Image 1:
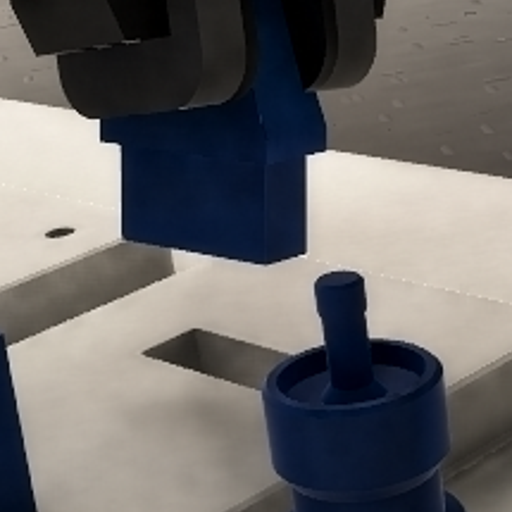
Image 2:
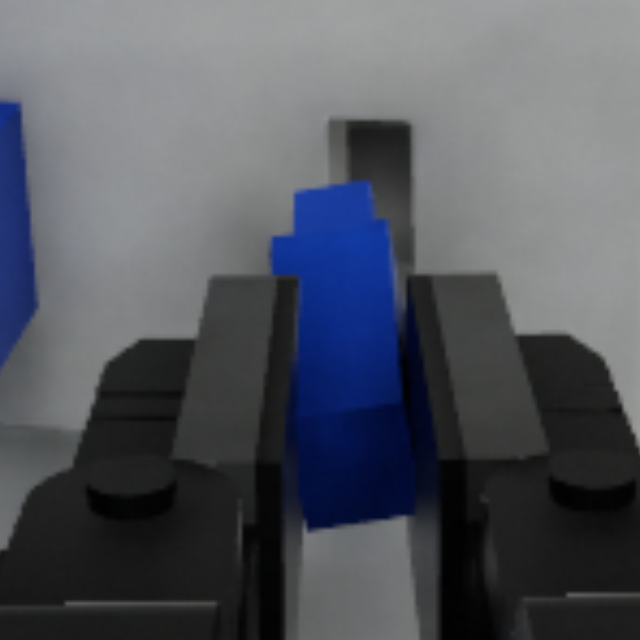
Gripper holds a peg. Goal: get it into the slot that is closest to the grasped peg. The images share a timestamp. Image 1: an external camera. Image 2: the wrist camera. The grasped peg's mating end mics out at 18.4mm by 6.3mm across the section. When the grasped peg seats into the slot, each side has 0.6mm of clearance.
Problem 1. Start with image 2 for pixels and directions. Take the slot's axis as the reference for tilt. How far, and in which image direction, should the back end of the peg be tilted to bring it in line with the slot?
9° to the left
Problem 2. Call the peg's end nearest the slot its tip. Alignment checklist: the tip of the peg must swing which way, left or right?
right
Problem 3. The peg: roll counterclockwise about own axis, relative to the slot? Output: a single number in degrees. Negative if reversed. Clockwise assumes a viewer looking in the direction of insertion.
9
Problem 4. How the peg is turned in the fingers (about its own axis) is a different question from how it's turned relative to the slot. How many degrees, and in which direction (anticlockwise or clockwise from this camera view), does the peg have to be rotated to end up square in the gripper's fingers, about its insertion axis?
10°, clockwise
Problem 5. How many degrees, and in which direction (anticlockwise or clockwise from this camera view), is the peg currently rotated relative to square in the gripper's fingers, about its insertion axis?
10°, anticlockwise
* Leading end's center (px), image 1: (212, 246)
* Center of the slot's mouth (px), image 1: (230, 358)
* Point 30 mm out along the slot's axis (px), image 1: (184, 64)
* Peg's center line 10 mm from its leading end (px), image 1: (211, 144)
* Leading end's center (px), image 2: (351, 282)
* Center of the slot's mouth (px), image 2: (370, 220)
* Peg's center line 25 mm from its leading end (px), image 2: (353, 453)
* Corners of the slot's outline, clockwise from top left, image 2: (325, 119), (412, 123), (414, 318), (331, 314)
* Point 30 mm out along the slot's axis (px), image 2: (310, 402)
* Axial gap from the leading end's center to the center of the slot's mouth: 11.6 mm
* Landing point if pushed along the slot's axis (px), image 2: (371, 218)
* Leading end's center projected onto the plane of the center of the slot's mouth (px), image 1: (229, 357)
